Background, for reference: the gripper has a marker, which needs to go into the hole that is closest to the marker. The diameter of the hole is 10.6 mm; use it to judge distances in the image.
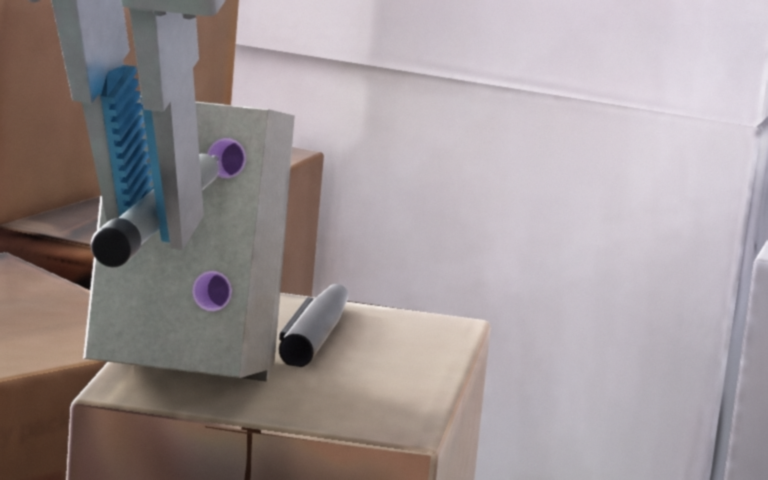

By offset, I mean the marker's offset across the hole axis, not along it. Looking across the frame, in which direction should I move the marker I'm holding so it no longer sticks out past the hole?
To the right.

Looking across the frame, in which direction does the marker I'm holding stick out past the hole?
To the left.

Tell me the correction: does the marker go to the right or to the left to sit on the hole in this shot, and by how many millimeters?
To the right, 3 millimeters

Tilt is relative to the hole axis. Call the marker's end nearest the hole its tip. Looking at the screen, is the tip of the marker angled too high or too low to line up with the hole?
Too high

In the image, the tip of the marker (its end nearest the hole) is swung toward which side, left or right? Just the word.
right
